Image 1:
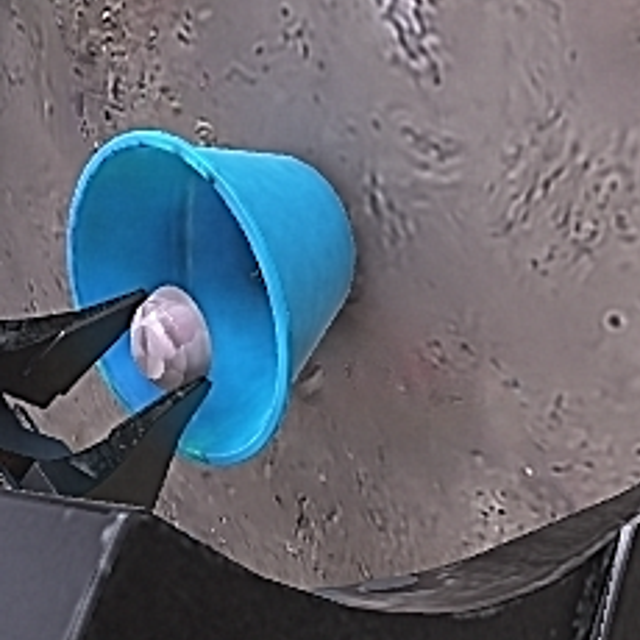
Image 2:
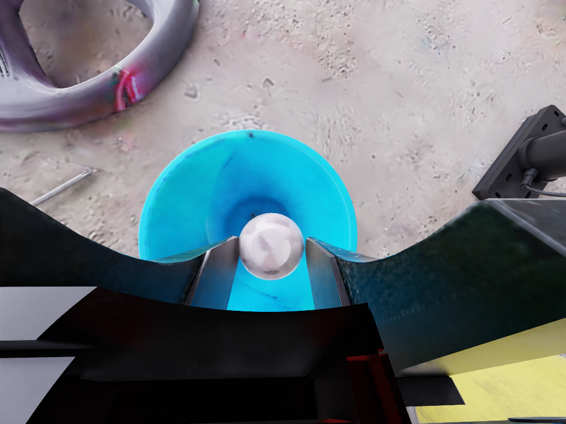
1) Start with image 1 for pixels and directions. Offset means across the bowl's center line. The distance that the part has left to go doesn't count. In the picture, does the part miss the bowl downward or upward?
It misses downward in the picture.
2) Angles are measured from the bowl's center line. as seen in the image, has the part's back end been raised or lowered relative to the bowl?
it's been raised.
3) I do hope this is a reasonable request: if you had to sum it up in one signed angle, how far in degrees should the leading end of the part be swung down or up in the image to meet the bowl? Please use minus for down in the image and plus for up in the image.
+4.5°
